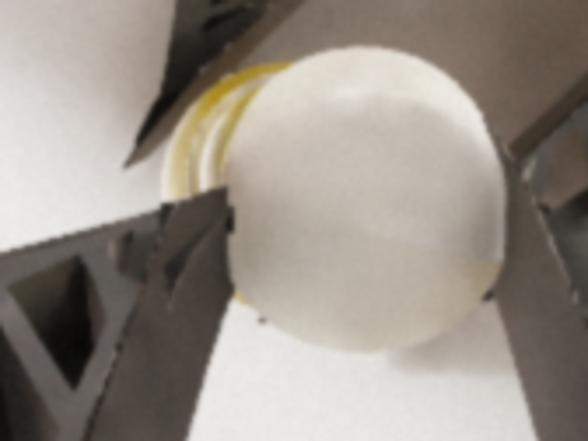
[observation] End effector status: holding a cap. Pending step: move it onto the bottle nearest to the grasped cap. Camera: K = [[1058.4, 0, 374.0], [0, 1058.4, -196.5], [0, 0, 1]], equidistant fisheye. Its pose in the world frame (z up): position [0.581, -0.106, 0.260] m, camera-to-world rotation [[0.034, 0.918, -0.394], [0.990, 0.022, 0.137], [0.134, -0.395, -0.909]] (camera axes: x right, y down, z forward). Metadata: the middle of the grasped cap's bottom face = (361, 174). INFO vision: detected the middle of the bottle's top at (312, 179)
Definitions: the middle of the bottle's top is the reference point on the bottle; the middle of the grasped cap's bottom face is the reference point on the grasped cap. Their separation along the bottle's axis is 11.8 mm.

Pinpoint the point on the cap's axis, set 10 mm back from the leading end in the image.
(362, 206)

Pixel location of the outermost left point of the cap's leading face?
(227, 166)

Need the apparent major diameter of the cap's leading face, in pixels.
267

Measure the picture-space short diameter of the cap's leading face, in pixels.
243

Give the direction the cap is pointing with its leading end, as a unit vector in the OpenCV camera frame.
[-0.03, -0.01, 1.00]

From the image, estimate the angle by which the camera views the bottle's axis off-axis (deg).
5

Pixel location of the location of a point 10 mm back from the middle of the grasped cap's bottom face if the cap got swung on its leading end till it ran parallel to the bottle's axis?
(372, 169)

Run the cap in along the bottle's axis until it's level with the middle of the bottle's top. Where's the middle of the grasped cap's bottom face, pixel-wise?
(349, 179)

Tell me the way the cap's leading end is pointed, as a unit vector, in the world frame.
[-0.41, 0.11, -0.91]

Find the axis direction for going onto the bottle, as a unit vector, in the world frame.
[0.00, 0.00, -1.00]

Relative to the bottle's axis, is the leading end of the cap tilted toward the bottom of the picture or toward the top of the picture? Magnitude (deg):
24° up

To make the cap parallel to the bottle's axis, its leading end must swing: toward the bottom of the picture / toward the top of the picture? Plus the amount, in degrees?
24° down

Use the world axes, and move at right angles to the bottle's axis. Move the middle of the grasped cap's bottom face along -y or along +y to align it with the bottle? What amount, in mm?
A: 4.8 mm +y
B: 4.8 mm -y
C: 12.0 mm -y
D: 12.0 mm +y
B

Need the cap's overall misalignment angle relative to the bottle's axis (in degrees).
25
